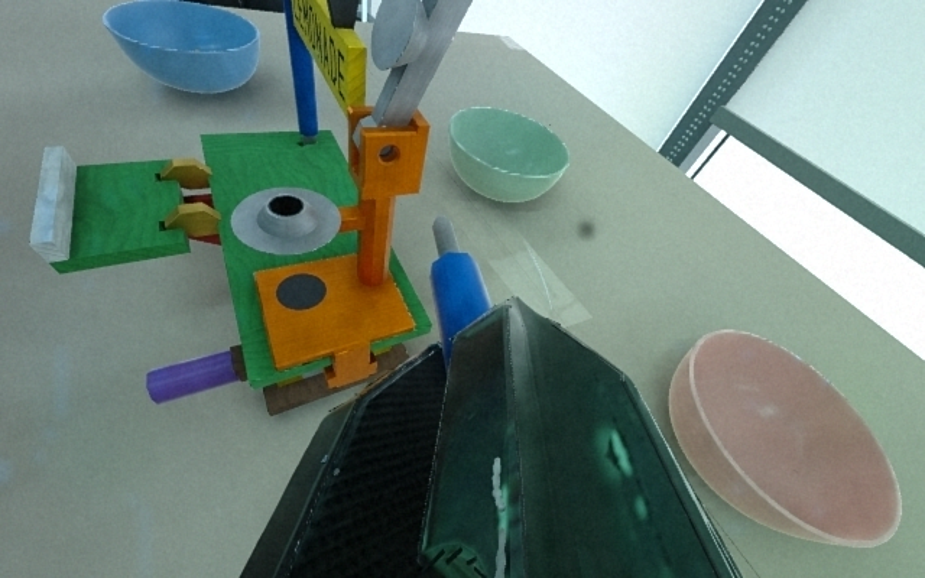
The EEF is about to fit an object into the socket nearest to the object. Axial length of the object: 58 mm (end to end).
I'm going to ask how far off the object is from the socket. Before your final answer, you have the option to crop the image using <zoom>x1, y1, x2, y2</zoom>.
<zoom>340, 70, 560, 290</zoom>
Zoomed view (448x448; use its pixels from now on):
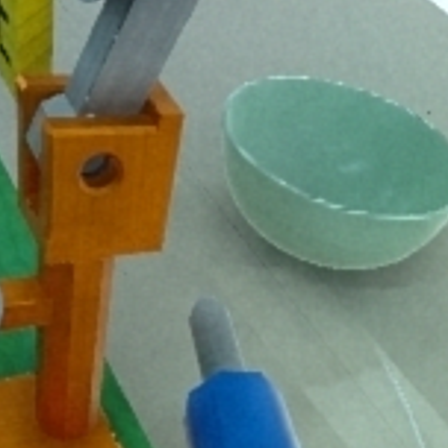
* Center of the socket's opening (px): [100, 174]
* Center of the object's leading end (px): [205, 304]
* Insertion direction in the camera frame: [-0.45, -0.76, 0.47]
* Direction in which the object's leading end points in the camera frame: [-0.18, -0.67, 0.72]
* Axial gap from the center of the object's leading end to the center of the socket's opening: 34 mm
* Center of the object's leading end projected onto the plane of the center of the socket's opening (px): [122, 173]

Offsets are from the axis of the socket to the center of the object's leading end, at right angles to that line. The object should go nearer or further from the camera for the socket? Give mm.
Nearer, 2 mm.

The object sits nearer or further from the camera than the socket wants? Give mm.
Further, 2 mm.

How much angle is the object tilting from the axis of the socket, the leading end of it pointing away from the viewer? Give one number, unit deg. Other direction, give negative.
19

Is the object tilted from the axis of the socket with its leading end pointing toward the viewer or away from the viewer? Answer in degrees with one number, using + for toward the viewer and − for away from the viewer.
-19

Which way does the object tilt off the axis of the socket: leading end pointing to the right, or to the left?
Right

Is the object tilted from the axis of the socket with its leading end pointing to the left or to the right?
Right

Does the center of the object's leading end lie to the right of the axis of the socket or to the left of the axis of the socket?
Right

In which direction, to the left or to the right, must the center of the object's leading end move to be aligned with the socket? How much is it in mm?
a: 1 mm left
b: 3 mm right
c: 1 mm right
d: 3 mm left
d
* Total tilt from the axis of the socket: 22°
